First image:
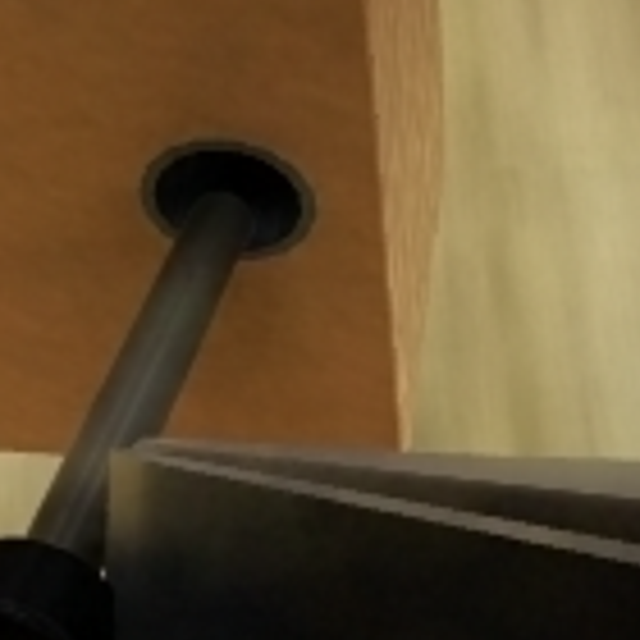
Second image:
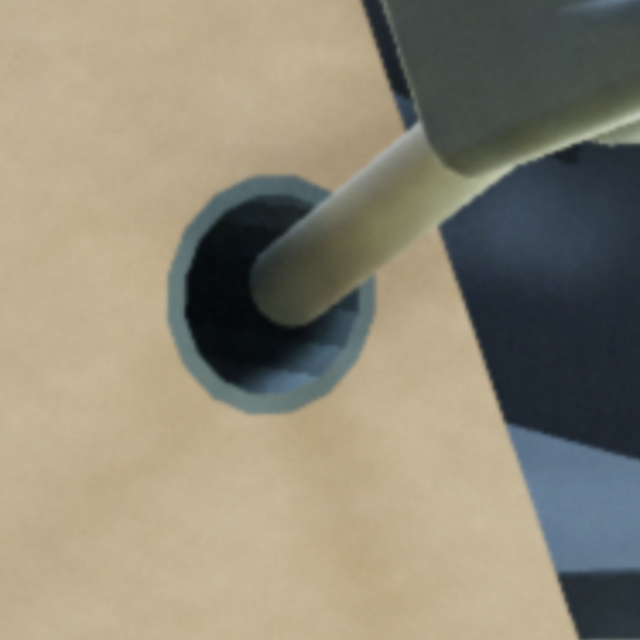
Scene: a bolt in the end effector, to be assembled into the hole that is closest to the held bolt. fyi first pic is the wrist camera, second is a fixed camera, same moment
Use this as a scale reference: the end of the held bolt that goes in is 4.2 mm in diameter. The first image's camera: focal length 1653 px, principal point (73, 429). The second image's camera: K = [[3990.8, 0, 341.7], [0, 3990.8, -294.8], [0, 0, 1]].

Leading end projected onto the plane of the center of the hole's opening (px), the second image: (272, 288)
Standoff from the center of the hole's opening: 1 mm
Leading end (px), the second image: (283, 290)
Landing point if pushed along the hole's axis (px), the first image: (227, 199)
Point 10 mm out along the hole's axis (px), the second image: (370, 309)
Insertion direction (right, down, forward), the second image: [-0.49, 0.06, 0.87]
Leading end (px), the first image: (224, 212)
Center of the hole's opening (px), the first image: (227, 202)

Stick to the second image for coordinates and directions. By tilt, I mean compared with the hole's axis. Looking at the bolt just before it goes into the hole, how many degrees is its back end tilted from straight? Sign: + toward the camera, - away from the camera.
+12°

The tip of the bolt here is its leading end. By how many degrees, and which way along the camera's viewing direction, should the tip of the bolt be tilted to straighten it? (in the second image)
12° toward the camera
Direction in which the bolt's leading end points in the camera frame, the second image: [-0.33, 0.38, 0.86]
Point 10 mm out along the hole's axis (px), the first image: (202, 317)
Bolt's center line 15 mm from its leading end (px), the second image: (383, 210)

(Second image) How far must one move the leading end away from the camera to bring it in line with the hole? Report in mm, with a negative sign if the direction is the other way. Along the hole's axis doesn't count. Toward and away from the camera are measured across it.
0
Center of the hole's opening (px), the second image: (273, 294)
